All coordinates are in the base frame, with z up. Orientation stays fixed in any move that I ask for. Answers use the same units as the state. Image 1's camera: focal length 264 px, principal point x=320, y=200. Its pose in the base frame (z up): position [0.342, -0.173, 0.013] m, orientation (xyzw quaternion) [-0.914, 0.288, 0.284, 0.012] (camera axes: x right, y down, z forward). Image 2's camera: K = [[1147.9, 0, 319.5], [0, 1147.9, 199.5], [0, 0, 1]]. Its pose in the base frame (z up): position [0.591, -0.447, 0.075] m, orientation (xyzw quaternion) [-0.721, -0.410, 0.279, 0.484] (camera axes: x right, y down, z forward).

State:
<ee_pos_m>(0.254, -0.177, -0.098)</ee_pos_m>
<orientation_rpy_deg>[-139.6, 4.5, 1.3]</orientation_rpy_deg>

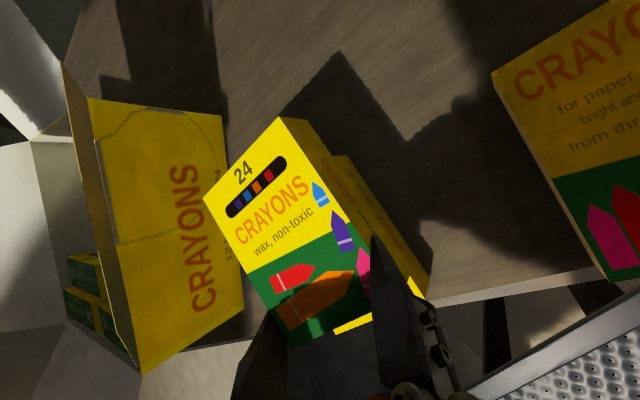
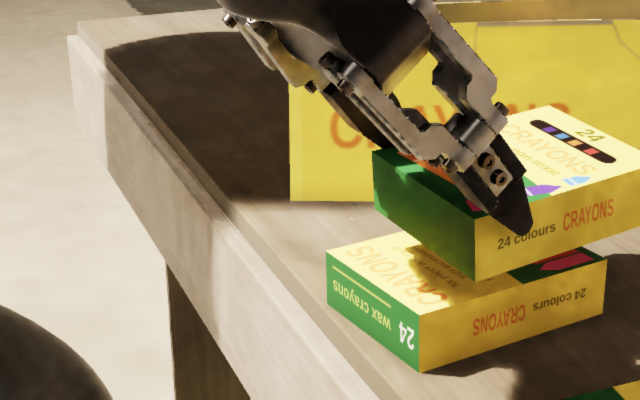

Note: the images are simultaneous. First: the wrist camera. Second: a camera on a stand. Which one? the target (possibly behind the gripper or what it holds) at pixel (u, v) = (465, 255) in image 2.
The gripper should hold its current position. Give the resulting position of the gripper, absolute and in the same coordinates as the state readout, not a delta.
(0.254, -0.177, -0.098)
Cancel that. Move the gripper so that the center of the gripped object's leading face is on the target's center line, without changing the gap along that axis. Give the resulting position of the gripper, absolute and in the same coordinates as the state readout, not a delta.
(0.246, -0.196, -0.098)
